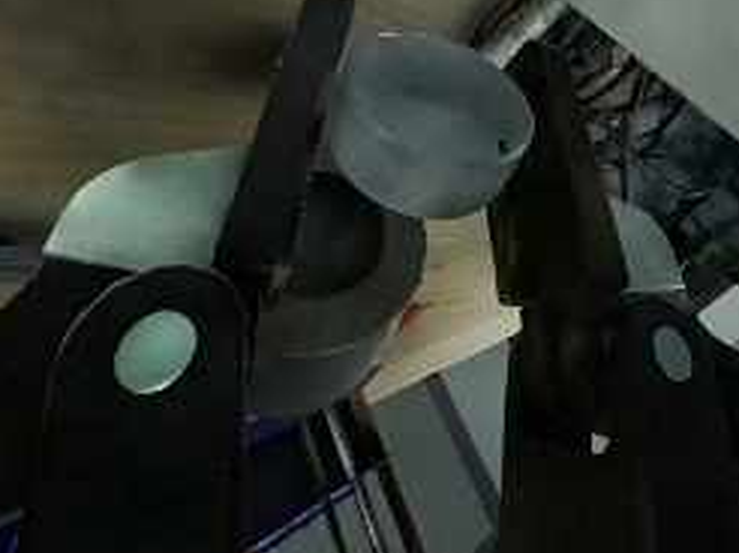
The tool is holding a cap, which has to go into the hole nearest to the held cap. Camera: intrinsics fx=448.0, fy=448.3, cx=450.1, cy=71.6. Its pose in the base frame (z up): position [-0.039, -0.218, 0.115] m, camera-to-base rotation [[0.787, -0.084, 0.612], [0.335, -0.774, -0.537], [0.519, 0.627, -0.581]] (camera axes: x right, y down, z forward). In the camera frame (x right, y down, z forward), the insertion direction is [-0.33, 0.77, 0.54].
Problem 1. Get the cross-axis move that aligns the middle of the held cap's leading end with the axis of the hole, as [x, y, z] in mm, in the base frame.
[-5.9, 0.0, -11.5]
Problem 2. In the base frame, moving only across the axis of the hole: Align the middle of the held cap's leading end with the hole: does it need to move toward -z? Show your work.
Move to the right ≈ -12.0 mm, along [0.77, 0.00, 0.64]
Move away from the viewer ≈ 5.1 mm, along [0.64, 0.00, -0.77]
z: -12.0 × 0.64 + 5.1 × -0.77 = -11.6 mm
Final answer: yes
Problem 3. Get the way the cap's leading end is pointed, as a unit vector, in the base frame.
[0.00, -1.00, 0.00]
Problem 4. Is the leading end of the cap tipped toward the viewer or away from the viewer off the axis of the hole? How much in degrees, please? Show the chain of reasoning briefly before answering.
If it were straight, the cap would be seen about 47° from end-on
It's seen about 47° from end-on
Its back end leans 47 - 47 = 0°
Final answer: 0°
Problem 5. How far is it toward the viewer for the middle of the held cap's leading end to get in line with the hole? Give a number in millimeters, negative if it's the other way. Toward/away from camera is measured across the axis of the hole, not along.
-5.1
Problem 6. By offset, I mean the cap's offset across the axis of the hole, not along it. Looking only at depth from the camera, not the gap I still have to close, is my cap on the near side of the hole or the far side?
It's on the near side.
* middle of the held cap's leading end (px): (418, 145)
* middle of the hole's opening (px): (316, 226)
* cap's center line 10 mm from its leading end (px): (439, 96)
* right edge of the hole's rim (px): (384, 247)
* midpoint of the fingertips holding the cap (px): (424, 51)
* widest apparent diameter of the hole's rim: 149 px
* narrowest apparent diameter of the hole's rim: 127 px
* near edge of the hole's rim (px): (286, 294)
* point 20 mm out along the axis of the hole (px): (335, 159)
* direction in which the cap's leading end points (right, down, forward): [-0.33, 0.77, 0.54]
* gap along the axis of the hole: 34.2 mm
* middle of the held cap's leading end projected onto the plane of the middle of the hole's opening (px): (366, 266)
